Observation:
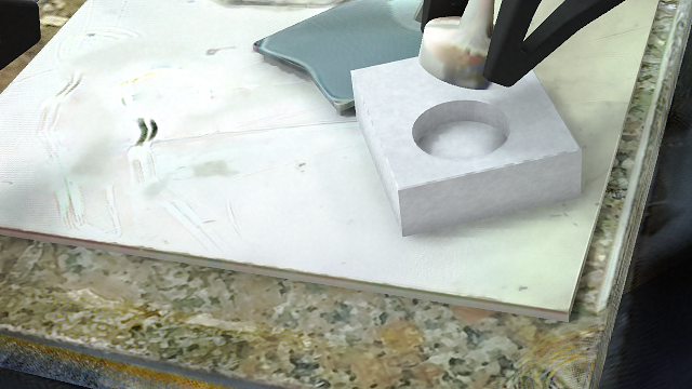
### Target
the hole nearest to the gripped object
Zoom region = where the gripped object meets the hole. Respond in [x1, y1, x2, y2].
[330, 0, 600, 270]
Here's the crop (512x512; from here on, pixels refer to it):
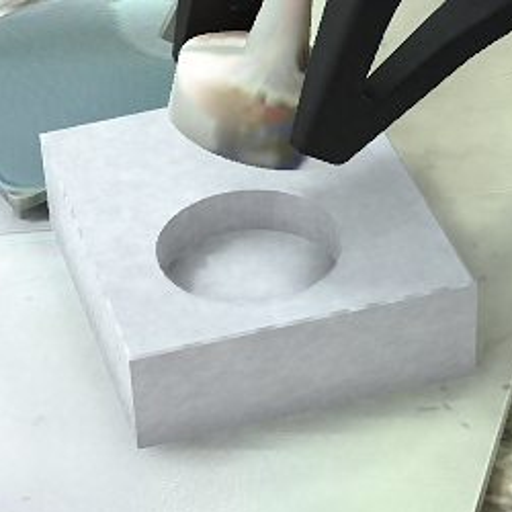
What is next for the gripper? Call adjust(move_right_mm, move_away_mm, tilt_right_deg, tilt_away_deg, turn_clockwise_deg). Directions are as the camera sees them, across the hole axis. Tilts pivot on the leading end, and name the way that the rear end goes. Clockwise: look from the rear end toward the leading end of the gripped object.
adjust(-3.2, -2.3, -15, -10, 0)
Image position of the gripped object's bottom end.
(258,129)
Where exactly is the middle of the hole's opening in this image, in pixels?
(248,245)
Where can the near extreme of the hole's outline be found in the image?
(251,303)
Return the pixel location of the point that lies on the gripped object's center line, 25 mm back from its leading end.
(285,14)
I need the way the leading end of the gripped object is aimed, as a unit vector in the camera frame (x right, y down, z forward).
[-0.17, 0.84, 0.51]
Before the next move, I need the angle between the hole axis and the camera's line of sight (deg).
52°
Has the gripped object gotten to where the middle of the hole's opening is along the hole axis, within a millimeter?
No
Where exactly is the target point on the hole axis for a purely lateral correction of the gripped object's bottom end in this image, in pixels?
(242,137)
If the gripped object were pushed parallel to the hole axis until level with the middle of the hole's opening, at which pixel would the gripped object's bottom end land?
(264,237)
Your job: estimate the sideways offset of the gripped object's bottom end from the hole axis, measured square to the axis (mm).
4.0 mm
